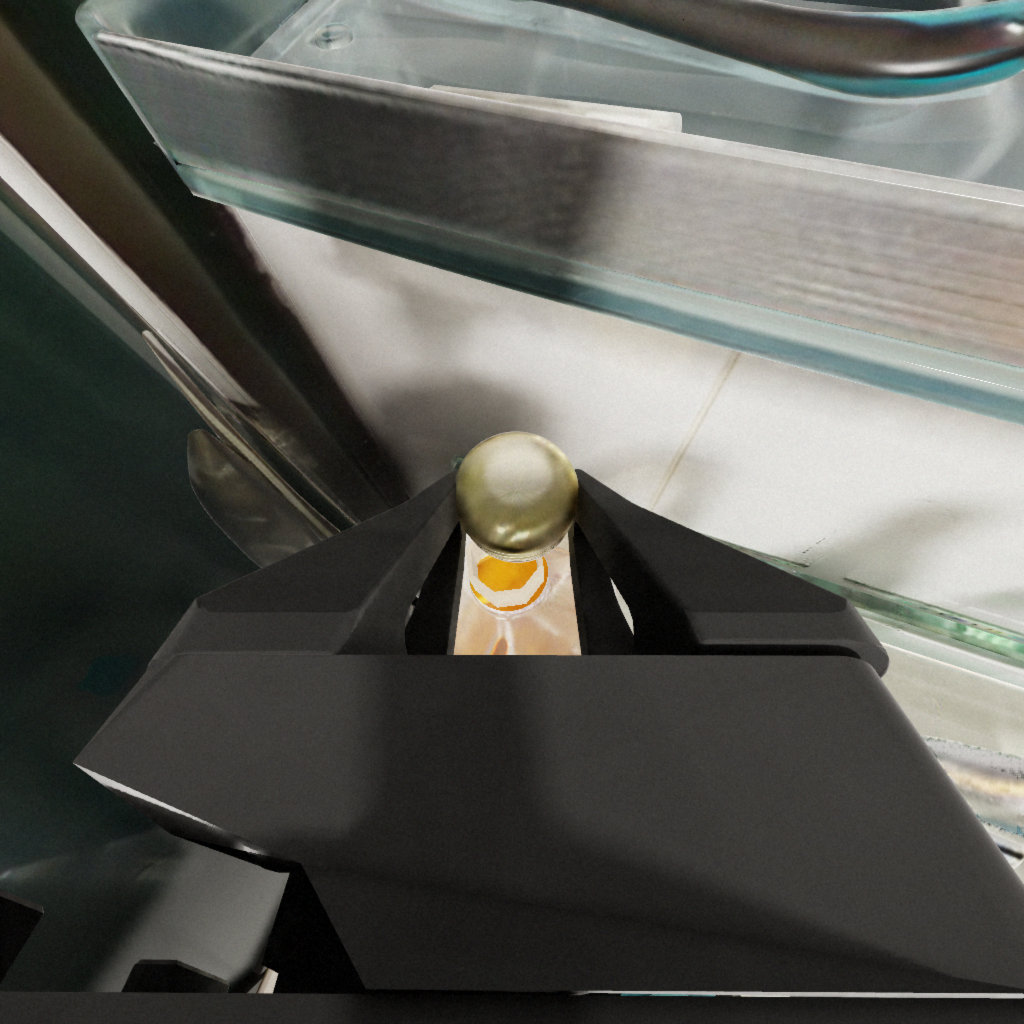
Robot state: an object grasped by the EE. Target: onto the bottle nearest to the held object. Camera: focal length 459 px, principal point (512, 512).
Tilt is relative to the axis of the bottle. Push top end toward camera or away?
away
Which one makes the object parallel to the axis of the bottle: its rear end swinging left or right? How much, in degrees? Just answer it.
Left, 1°
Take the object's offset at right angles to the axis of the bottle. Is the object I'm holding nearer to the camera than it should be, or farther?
It's farther than it should be.
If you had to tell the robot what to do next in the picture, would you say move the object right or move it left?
I'd say move it left.
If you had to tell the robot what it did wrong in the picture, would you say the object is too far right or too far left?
I'd say it's too far right.
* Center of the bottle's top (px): (504, 557)
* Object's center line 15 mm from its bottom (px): (518, 495)
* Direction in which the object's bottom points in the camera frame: [0.00, 0.16, 0.99]
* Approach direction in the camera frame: [0.06, 0.40, 0.92]
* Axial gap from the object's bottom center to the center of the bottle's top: 19.4 mm
